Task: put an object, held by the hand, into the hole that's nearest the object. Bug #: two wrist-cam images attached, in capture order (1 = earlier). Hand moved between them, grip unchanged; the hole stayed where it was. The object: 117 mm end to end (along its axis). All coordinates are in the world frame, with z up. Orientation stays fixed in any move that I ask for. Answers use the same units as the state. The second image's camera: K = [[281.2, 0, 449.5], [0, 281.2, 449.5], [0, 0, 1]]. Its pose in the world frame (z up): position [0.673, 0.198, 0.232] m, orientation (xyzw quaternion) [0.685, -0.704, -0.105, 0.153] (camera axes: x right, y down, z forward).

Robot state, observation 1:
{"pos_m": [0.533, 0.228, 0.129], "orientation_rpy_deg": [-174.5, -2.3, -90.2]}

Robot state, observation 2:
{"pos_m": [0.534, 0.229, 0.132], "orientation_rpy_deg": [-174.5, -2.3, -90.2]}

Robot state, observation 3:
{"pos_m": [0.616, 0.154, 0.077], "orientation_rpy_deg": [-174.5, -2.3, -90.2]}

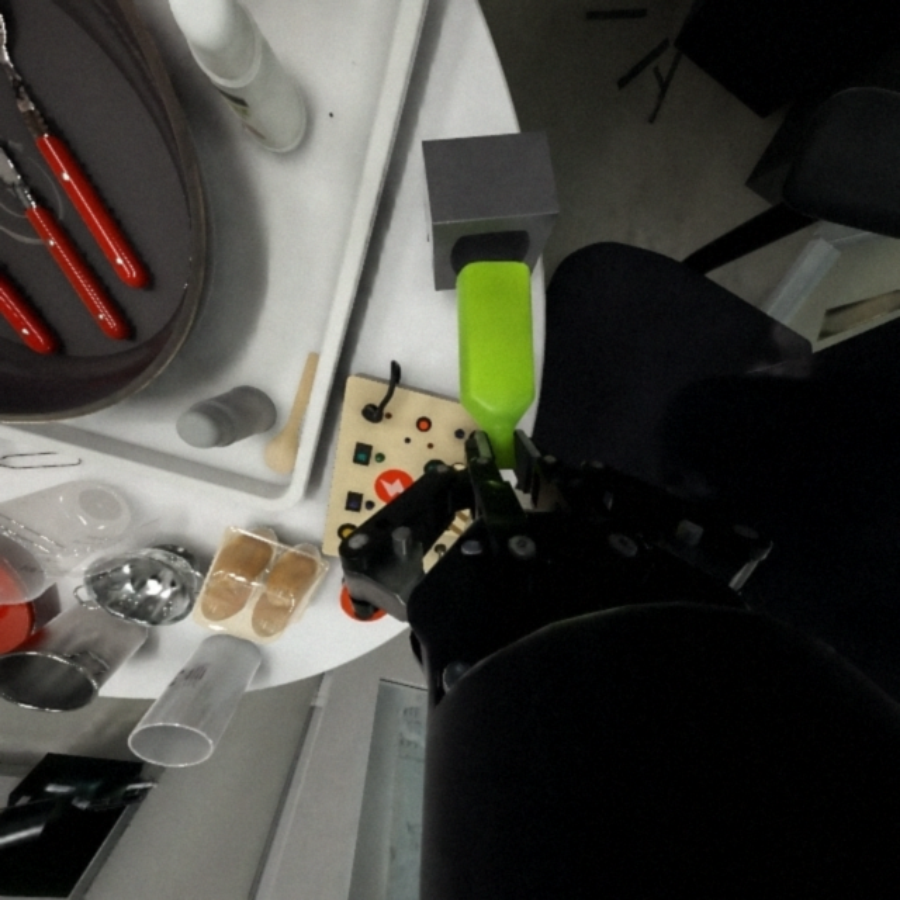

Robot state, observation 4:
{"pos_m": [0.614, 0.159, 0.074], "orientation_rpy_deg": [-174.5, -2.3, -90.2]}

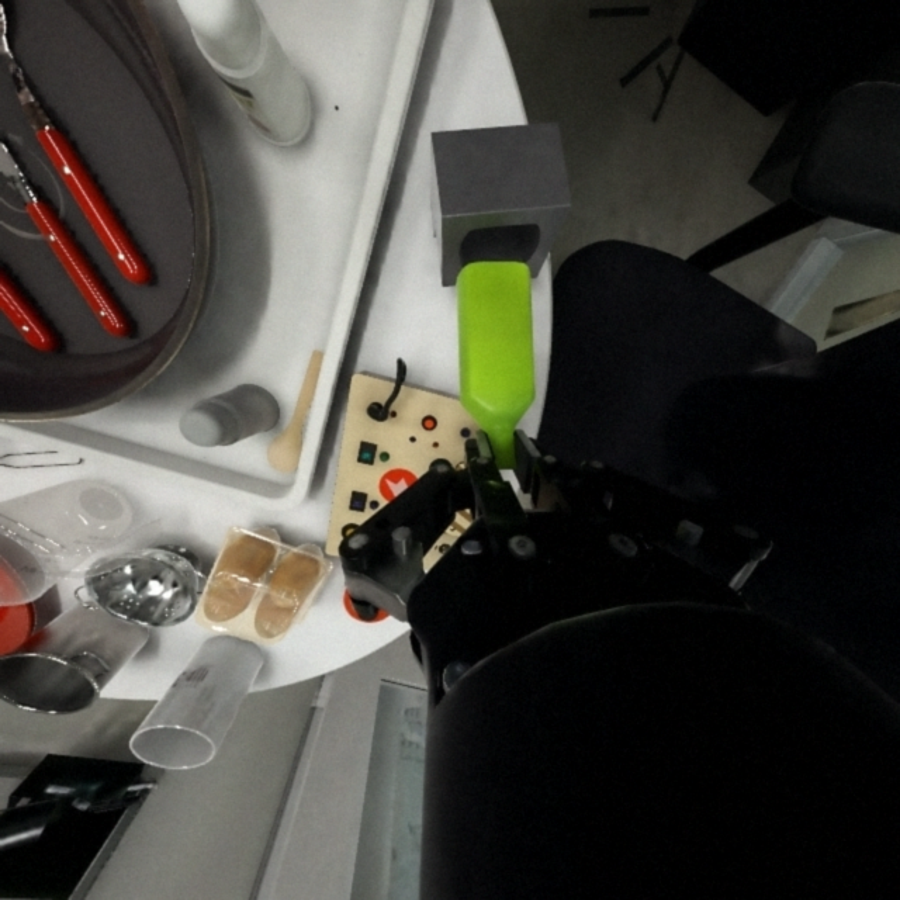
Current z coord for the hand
0.074
